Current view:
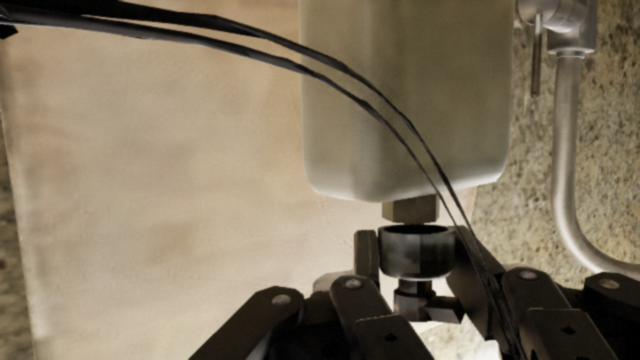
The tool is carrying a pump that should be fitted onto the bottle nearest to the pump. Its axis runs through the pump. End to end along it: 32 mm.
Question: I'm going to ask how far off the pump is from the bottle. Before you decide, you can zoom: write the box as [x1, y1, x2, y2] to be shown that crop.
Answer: [360, 170, 530, 340]
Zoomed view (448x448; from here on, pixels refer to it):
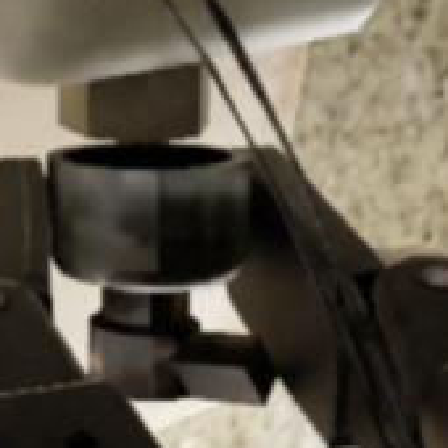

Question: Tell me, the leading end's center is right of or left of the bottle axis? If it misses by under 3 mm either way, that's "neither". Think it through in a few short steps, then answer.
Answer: Leading end at x=146, y=151, bottle at x=132, y=124
Gap along the axis ≈ 2.1 mm
Pushed straight on, it lands at x=146, y=135
Its miss has a component of 14.0 px right
Scale that way ≈ 7.88 px/mm
Offset = 14.0 / 7.88 = 1.8 mm
Answer: neither

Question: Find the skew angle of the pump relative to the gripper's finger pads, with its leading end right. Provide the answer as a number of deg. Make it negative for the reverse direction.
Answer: +3

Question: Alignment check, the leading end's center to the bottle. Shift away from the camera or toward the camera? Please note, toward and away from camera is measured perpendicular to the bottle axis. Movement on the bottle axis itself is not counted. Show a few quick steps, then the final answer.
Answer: Leading end at x=146, y=151, bottle at x=132, y=124
Gap along the axis ≈ 2.1 mm
Pushed straight on, it lands at x=146, y=135
Its miss has a component of 10.4 px toward the camera
Scale that way ≈ 1.88 px/mm
Offset = 10.4 / 1.88 = 5.5 mm
Answer: away

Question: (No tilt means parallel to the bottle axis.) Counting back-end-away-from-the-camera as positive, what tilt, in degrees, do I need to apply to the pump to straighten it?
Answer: 5 degrees

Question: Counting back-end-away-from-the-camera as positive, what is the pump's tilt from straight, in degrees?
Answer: -5 degrees
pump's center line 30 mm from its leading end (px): x=143, y=380
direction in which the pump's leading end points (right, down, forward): [0.00, -1.00, -0.08]
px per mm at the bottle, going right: 7.7
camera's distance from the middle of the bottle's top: 16.6 cm
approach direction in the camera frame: [-0.01, -0.99, -0.16]
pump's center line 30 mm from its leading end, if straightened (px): x=142, y=372
